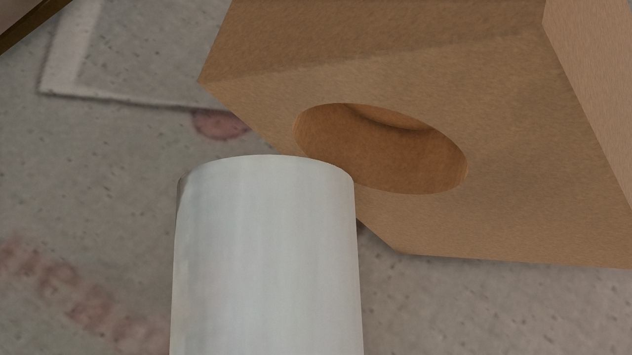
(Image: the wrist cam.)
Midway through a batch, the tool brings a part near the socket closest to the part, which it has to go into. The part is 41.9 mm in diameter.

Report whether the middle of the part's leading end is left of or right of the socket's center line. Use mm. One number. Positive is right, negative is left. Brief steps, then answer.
Leading end at (266, 188), socket at (377, 153)
Gap along the axis ≈ 17.5 mm
Pushed straight in, it lands at (288, 126)
Its miss has a component of 93.1 px left
Scale that way ≈ 4.0 px/mm
Offset = 93.1 / 4.0 = 23.3 mm
Final answer: -23.3
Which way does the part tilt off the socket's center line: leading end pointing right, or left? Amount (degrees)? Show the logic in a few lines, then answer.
Leading end at (266, 188)
30 mm back along its center line: (267, 314)
If it were straight, that would be at (223, 307)
The difference has a component of 43.6 px right
At about 4.48 px/mm, that's 43.6 / 4.48 = 9.7 mm
Its tail end leans asin(9.7 / 30) = 19° that way, so its leading end points left
Final answer: Left, 19°
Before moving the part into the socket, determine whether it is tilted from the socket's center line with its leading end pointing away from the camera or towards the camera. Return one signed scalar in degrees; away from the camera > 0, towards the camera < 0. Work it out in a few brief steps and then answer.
If it were straight, the part would be seen about 70° from end-on
It's seen about 70° from end-on
Its tail end leans 70 - 70 = 0°
Final answer: 0
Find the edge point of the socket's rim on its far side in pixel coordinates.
(361, 185)
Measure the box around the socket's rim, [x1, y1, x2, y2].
[292, 102, 468, 194]
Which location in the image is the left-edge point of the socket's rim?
(292, 125)
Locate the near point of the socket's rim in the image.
(398, 112)
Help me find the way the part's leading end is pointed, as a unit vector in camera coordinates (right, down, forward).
[-0.04, -0.93, 0.36]
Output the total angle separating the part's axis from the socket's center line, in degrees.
19°
